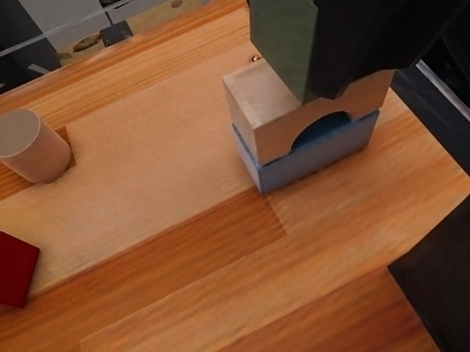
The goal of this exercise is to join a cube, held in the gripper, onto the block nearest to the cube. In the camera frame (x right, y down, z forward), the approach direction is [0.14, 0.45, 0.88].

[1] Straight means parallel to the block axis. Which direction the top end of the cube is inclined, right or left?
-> It is inclined to the right.
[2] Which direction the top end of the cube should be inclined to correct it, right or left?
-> It should be inclined to the left.
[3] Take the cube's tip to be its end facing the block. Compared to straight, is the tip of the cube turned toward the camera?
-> Yes
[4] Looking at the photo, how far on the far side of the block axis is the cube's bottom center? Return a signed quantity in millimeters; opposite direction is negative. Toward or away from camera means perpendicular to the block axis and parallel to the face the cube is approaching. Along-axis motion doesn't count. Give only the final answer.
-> -16.4
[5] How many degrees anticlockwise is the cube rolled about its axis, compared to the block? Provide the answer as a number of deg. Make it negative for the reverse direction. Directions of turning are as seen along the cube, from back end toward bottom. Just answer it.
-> +2
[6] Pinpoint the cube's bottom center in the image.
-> (320, 52)
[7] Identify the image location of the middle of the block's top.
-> (273, 84)
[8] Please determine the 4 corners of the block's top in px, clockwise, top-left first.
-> (220, 75), (291, 43), (330, 93), (253, 129)
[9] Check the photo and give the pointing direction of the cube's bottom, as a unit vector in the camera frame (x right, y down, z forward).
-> [0.05, 0.49, 0.87]
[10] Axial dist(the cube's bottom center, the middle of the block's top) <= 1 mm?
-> No
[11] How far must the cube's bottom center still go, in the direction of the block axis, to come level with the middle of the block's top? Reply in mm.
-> 31.9 mm
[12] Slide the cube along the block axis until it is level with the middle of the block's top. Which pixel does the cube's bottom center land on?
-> (314, 118)
